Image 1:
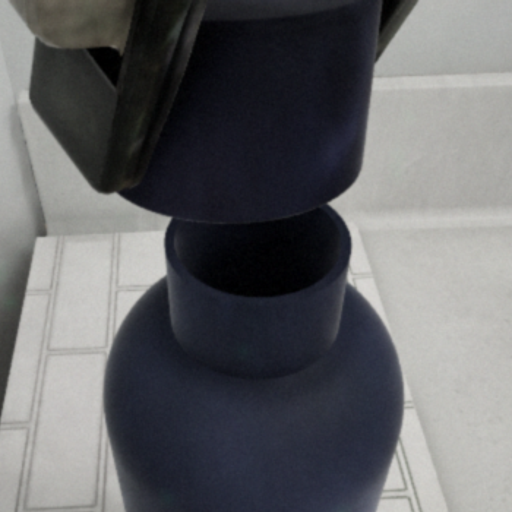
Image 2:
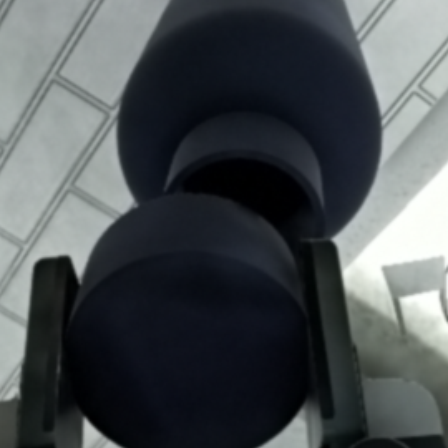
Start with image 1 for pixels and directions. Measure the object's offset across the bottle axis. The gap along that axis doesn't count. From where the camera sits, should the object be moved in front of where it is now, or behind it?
behind
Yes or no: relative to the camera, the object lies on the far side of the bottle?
No
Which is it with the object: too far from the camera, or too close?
Too close to the camera, 7.4 mm.
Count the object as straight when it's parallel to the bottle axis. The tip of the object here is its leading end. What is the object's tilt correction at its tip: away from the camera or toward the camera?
The tip needs 9° away from the camera.
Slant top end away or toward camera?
toward
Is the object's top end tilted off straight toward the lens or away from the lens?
Away from the lens, 9 degrees.
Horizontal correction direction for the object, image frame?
right
